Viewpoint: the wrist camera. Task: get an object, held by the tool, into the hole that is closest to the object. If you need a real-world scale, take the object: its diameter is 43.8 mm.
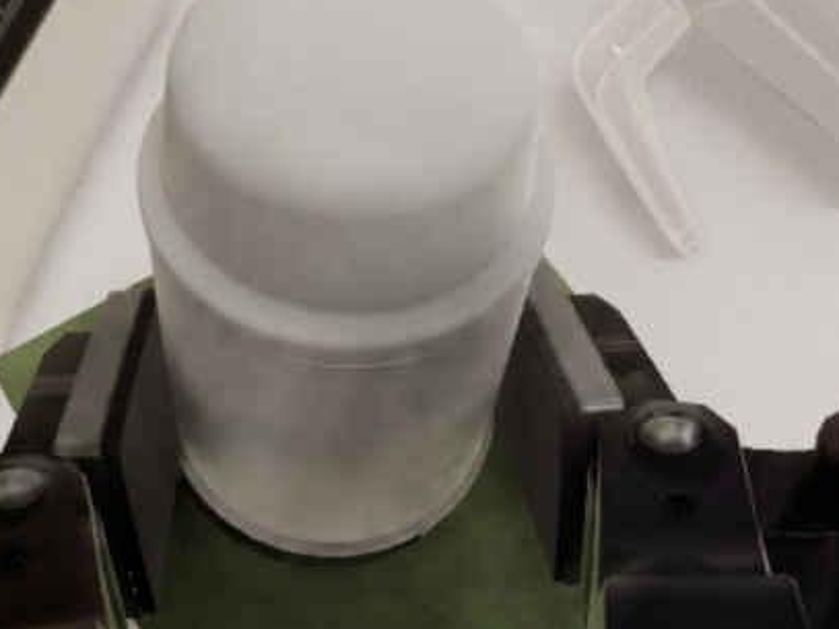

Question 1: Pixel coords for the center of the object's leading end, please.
[330, 404]
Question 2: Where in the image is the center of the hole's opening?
[324, 411]
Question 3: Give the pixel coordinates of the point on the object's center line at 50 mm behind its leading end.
[352, 188]
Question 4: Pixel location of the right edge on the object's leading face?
[489, 434]
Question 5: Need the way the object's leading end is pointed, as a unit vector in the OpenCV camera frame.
[-0.08, 0.66, 0.75]
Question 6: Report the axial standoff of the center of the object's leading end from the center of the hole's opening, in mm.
5.3 mm
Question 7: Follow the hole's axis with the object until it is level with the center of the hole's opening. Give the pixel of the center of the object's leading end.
[327, 413]
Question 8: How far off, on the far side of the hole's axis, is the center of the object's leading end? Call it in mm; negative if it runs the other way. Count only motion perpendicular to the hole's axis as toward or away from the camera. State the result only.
-0.3
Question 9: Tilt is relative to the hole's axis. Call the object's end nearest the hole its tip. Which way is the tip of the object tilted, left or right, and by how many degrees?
Right, 3 degrees
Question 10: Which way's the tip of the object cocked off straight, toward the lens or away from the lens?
Toward
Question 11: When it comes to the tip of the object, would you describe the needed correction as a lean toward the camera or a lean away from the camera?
Away
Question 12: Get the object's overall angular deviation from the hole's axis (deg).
8 deg
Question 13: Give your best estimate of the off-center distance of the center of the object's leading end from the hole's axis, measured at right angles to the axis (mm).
0.6 mm
